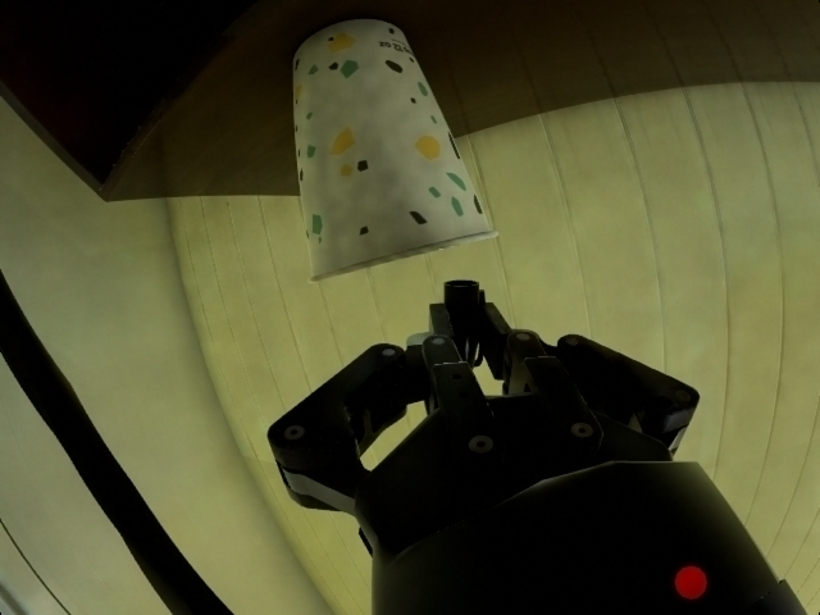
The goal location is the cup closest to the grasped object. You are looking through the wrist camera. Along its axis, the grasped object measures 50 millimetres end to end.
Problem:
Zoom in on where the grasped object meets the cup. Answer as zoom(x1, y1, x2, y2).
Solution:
zoom(190, 90, 610, 510)
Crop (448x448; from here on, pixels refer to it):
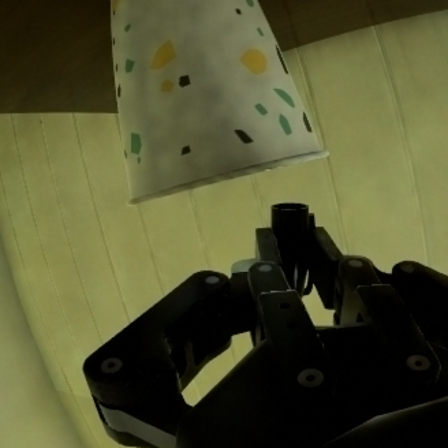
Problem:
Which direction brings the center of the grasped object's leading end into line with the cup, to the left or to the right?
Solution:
Left
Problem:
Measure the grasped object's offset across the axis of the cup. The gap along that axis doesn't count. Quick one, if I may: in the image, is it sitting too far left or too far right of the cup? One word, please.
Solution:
right
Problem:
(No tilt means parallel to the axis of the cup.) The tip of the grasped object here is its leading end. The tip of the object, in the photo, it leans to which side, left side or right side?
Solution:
right
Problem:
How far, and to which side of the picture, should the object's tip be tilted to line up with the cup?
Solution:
12° to the left
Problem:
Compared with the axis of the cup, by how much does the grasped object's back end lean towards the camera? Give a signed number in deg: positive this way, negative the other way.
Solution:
-6
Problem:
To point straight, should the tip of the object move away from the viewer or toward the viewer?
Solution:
away
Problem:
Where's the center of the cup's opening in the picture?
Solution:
[226, 179]
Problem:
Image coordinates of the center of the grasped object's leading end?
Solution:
[289, 206]
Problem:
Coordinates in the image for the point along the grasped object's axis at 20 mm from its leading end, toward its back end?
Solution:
[290, 249]
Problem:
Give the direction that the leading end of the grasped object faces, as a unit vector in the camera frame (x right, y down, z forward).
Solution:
[-0.04, -0.97, -0.25]
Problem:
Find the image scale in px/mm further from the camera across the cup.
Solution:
0.2
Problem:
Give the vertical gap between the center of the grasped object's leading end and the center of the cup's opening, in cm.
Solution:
1.80
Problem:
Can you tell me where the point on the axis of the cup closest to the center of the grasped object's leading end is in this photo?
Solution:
[236, 219]
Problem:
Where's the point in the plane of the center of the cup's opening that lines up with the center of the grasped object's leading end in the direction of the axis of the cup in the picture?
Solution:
[280, 166]
